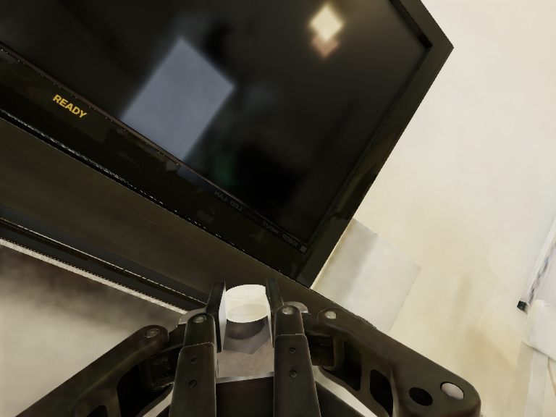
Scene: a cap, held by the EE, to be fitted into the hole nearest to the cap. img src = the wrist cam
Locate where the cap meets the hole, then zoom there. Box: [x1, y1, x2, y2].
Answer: [200, 280, 300, 380]
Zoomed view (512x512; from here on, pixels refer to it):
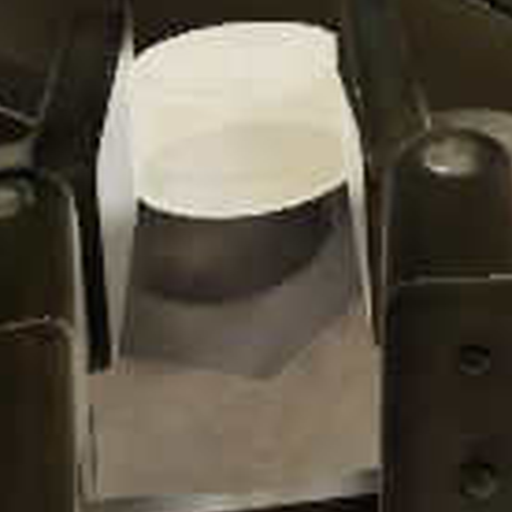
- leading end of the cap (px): (245, 164)
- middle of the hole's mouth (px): (220, 206)
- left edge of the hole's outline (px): (99, 221)
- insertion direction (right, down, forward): [0.00, 0.94, 0.34]
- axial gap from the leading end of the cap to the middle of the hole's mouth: 8 mm
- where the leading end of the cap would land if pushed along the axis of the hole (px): (248, 218)
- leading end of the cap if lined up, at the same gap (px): (216, 152)

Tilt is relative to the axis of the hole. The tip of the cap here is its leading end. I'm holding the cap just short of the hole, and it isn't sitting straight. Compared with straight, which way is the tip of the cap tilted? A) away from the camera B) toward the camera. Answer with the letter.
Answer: B

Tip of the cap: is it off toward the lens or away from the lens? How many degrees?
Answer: Toward the lens, 19°

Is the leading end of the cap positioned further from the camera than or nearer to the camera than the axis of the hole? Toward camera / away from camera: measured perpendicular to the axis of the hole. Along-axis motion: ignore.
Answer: nearer
